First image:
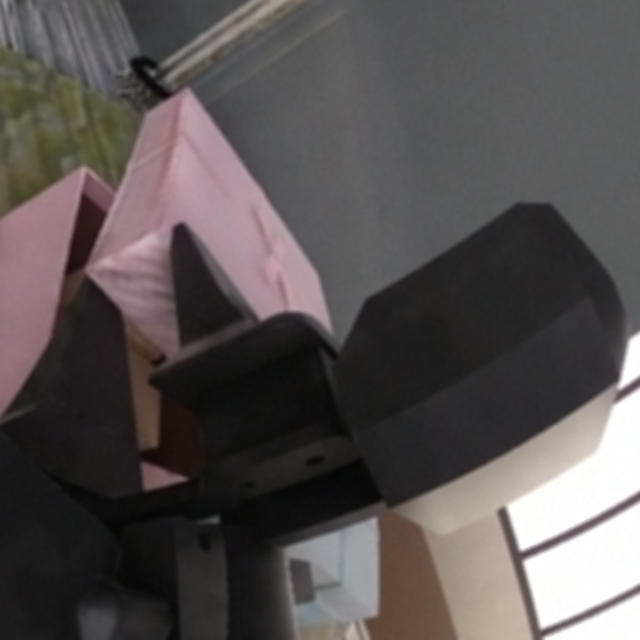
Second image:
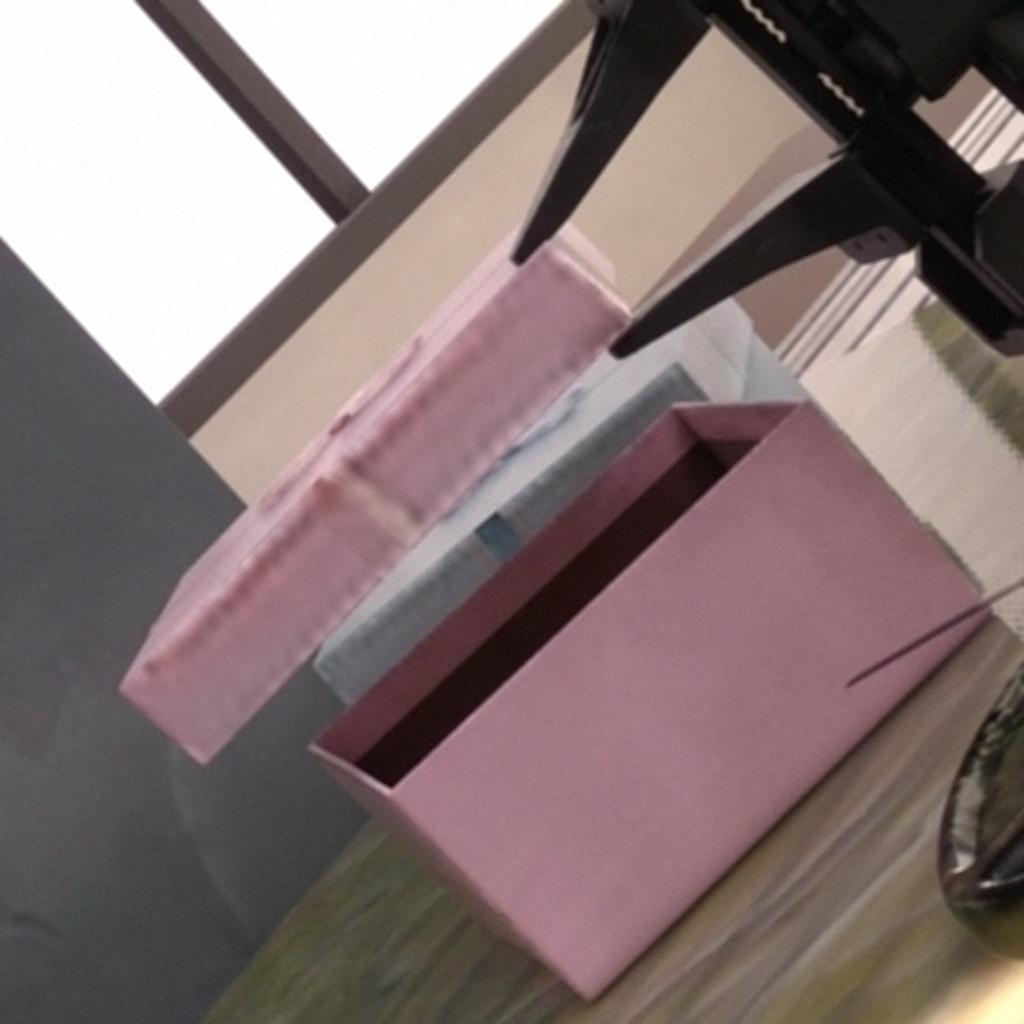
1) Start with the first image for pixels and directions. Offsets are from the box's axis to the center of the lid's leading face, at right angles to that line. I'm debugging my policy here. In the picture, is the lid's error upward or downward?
Upward

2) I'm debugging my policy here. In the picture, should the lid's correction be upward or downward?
Downward

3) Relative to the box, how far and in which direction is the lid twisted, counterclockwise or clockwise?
It's twisted 14° clockwise.

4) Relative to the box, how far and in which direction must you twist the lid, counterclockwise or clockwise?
Twist it 14° counterclockwise.

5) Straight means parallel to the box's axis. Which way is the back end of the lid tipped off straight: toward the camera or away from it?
The back end is tipped away from the camera.

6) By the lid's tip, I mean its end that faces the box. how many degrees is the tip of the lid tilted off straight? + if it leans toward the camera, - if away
+5°
